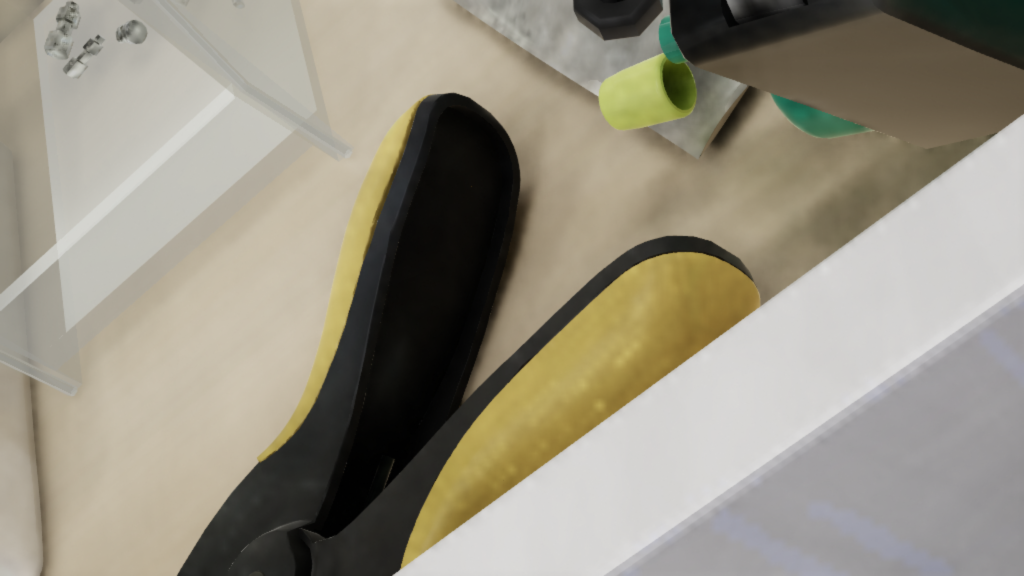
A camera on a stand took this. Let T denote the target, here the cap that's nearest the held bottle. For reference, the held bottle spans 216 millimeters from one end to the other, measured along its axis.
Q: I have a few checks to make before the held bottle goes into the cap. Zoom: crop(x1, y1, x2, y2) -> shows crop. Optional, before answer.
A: crop(580, 0, 780, 200)
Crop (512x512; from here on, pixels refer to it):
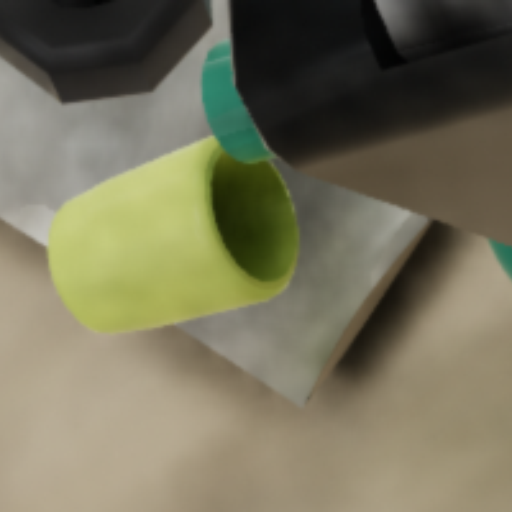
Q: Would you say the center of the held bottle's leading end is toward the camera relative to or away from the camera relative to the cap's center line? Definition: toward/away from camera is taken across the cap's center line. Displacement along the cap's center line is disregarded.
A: toward
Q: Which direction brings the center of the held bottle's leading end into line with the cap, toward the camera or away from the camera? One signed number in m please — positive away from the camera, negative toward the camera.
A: 0.001
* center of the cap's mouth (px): (253, 214)
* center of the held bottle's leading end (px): (239, 101)
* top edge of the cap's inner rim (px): (231, 146)
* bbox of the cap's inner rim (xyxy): [210, 145, 295, 282]
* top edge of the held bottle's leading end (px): (222, 39)
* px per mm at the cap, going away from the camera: 8.0
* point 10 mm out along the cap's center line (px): (372, 175)
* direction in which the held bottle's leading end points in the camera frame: [-0.75, 0.14, 0.64]
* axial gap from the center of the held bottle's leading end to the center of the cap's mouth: 0.002 m
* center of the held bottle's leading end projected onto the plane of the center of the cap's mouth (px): (212, 110)
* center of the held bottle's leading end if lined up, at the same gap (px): (280, 205)
